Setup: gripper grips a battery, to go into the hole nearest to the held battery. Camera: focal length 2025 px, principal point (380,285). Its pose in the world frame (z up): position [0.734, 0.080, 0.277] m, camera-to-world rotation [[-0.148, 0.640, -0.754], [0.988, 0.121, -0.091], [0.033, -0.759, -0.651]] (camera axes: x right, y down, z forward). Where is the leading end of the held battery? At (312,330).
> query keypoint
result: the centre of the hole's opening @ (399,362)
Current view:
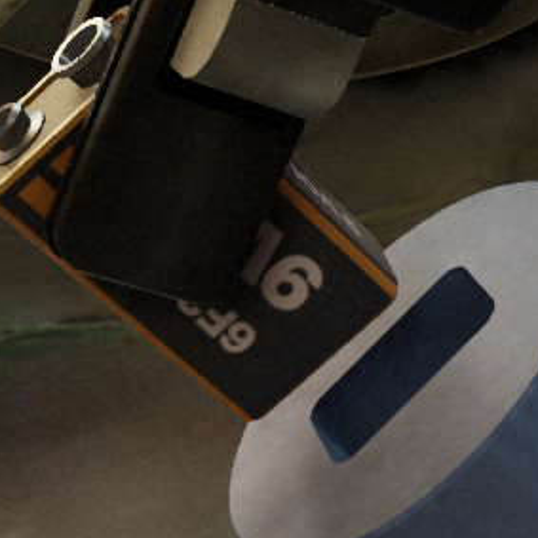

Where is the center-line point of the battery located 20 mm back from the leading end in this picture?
(204,232)
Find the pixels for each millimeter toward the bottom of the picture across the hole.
8.1
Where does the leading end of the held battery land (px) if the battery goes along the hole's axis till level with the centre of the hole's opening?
(363,376)
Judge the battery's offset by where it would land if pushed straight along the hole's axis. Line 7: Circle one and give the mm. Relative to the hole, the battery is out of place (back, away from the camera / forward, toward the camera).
Back, away from the camera, 5 mm
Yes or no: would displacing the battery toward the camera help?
Yes
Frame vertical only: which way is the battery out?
Toward the bottom
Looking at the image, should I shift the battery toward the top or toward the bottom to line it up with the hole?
Shift it toward the top of the image.
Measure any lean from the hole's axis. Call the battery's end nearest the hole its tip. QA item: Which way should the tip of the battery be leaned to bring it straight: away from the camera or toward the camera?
The tip should be leaned 6.0° toward the camera.
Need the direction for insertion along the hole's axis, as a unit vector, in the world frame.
[0.00, 0.70, -0.72]
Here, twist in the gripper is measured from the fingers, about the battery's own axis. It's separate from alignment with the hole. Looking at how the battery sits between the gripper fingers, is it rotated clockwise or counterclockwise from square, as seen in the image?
Clockwise
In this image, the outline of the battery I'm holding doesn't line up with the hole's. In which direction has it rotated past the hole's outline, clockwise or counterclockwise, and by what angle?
Clockwise, 6.7°.
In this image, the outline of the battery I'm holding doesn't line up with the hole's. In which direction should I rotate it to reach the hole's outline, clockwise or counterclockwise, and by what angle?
Counterclockwise, 6.7°.
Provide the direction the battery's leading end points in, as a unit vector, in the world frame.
[-0.09, 0.65, -0.75]
